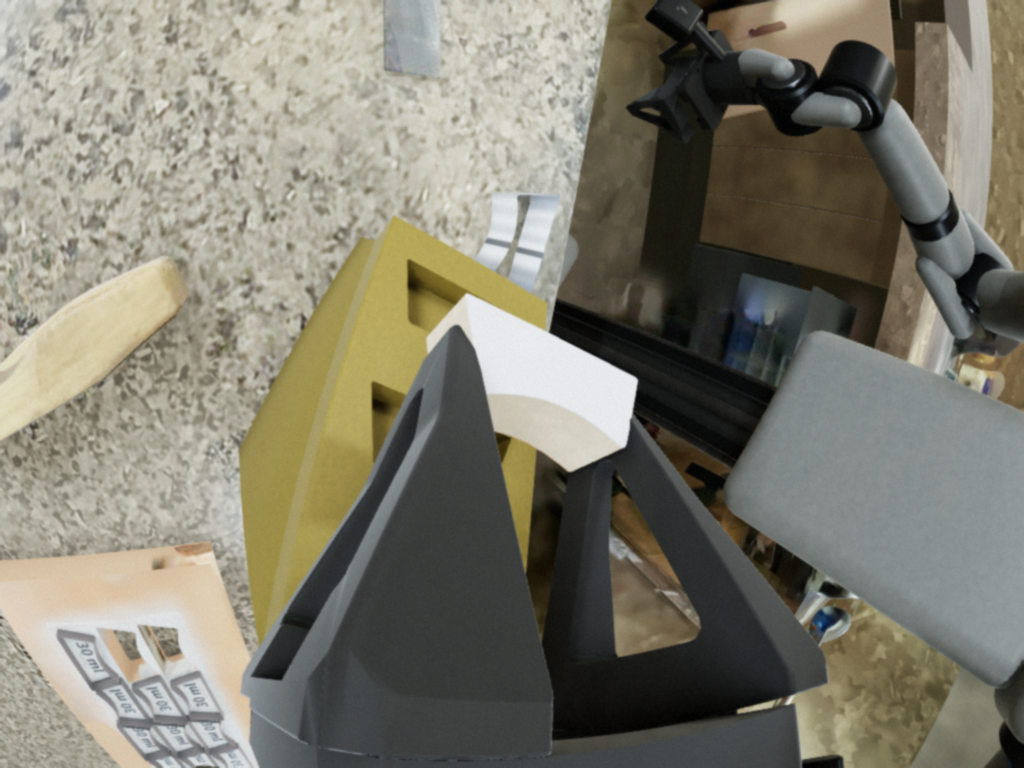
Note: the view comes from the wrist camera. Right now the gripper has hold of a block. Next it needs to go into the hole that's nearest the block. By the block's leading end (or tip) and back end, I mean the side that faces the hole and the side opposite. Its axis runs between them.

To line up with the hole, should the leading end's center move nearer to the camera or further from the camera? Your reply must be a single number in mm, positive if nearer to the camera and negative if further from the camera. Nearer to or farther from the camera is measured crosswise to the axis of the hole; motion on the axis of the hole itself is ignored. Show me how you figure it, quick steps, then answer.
Leading end at (512, 412), hole at (439, 447)
Gap along the axis ≈ 43.0 mm
Pushed straight in, it lands at (424, 454)
Its miss has a component of 16.7 px nearer to the camera
Scale that way ≈ 2.76 px/mm
Offset = 16.7 / 2.76 = 6.1 mm
So: -6.1
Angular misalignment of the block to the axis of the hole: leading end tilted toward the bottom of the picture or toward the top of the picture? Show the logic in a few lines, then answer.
Leading end at (512, 412)
10 mm back along its center line: (538, 394)
If it were straight, that would be at (540, 398)
The difference has a component of 4.1 px toward the top of the picture
At about 4.59 px/mm, that's 4.1 / 4.59 = 0.9 mm
Its back end leans asin(0.9 / 10) = 5° that way, so its leading end points toward the bottom of the picture
So: Down
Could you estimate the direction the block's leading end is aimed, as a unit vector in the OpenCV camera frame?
[-0.56, 0.42, 0.71]
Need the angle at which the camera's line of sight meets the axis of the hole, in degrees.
33 degrees
